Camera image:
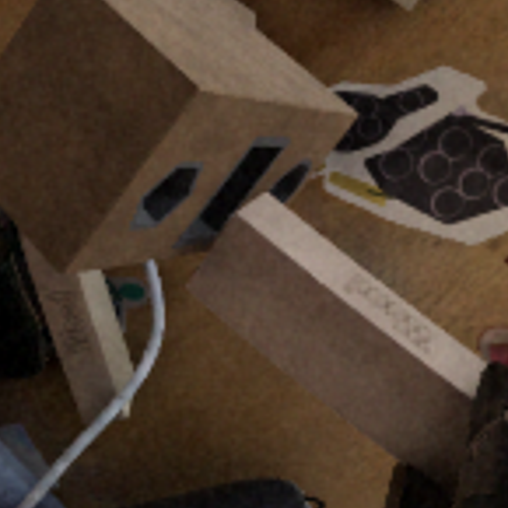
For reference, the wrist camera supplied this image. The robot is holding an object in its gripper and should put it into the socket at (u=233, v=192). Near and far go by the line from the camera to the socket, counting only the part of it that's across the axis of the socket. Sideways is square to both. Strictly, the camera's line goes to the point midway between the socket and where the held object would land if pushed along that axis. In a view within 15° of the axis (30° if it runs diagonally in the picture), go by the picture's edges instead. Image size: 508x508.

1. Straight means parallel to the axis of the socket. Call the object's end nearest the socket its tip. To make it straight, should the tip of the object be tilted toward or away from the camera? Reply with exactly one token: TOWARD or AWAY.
AWAY

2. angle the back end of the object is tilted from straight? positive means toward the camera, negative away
-7°

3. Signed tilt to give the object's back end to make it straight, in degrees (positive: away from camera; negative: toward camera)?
-7°

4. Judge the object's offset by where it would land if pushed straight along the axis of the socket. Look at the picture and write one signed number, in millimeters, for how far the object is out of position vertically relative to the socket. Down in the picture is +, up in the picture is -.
+8.7 mm

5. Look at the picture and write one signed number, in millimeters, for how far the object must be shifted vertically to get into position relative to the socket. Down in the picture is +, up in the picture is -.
-8.7 mm

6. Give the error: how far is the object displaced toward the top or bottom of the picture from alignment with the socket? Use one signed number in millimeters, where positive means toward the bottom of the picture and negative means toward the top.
+8.7 mm

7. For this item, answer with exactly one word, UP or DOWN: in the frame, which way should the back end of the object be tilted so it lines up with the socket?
DOWN

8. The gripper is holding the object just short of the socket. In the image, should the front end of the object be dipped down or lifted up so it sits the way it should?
up

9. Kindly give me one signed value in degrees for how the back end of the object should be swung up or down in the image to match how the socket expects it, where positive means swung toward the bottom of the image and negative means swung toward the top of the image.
+3°
